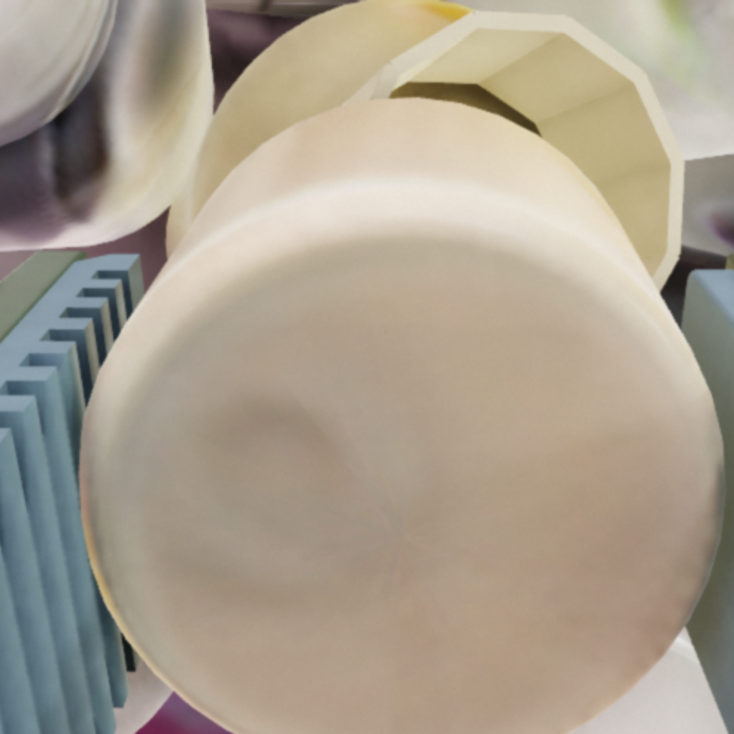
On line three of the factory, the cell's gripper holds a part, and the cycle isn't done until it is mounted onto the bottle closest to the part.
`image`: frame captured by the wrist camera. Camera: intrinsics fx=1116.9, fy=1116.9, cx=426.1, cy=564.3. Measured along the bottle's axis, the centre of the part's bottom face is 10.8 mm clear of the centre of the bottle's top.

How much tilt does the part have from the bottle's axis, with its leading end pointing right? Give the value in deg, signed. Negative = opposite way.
+11.8

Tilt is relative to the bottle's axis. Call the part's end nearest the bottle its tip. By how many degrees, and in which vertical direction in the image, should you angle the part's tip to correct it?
15.8° down

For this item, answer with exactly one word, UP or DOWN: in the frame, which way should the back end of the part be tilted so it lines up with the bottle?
UP

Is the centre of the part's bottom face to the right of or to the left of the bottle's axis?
Left

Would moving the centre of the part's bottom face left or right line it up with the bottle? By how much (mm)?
Right, 13 mm

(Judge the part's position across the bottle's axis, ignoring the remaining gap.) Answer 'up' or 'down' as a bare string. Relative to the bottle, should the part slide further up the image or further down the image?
up

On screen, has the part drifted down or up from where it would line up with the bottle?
Down
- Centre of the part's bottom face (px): (408, 351)
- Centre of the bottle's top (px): (518, 208)
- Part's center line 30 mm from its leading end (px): (411, 518)
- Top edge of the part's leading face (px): (407, 96)
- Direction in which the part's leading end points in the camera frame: [-0.02, -0.50, 0.86]
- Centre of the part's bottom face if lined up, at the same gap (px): (558, 200)
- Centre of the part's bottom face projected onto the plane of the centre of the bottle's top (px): (383, 344)
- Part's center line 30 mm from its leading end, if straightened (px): (520, 382)
